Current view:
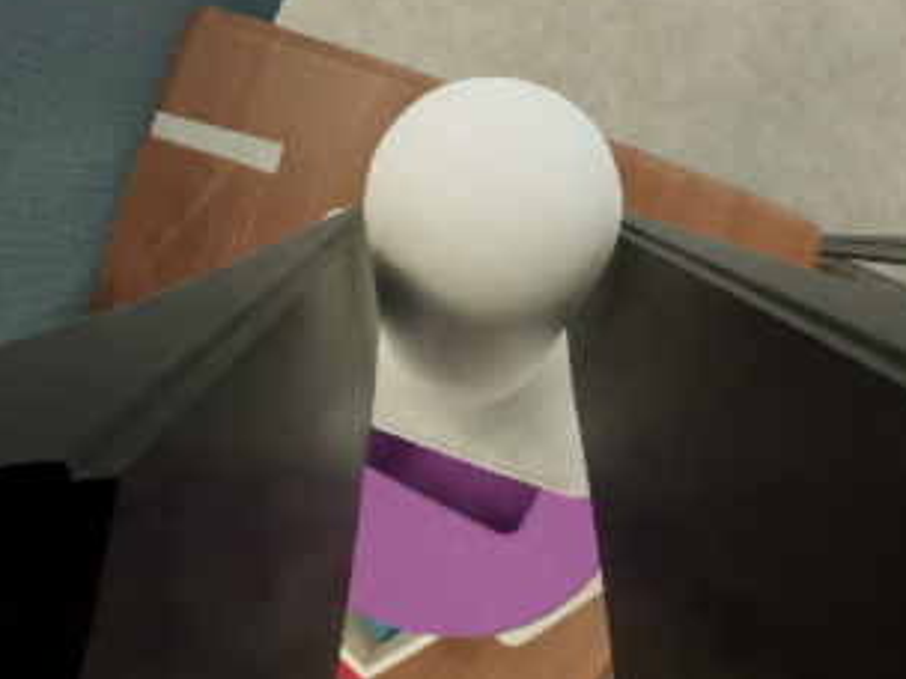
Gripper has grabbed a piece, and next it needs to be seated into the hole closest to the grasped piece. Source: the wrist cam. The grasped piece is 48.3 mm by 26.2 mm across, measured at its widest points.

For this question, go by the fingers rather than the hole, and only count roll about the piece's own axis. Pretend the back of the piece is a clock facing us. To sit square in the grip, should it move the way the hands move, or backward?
It should move backward, 21°.

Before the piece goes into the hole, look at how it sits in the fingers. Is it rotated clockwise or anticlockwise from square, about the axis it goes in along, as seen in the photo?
It's rotated clockwise from square.

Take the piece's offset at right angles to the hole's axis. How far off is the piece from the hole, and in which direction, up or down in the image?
14 mm down

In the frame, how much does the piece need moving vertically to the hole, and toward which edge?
14 mm, toward the top edge

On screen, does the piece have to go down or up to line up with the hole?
Up

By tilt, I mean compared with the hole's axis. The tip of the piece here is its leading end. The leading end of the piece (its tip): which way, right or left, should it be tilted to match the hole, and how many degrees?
Right, 11°

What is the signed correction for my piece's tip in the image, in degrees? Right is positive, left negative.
11°

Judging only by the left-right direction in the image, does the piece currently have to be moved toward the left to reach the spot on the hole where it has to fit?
Yes

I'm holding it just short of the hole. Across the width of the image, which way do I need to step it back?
To the left.

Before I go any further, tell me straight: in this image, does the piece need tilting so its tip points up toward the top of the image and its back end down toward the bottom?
No

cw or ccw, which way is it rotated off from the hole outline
ccw

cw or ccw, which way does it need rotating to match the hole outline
cw

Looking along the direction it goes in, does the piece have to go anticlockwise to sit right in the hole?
No
